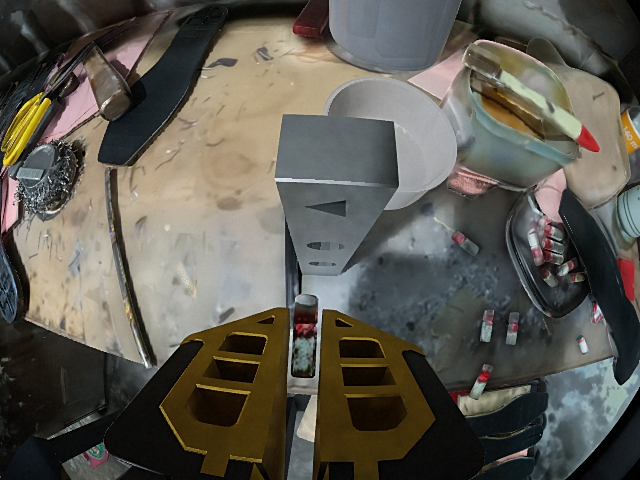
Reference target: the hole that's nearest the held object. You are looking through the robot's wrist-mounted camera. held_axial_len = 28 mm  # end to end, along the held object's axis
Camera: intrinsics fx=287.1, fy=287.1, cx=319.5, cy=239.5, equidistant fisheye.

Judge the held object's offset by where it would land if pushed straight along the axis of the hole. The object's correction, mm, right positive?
6 mm
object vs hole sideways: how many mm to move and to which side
6 mm, right
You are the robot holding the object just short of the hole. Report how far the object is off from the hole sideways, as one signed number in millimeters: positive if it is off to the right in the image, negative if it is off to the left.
-6 mm
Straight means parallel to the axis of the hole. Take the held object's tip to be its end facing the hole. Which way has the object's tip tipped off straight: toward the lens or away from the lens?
Away from the lens, by 9.9°.
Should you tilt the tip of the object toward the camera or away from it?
toward
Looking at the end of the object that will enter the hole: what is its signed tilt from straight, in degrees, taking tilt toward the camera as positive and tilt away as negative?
-9.9°
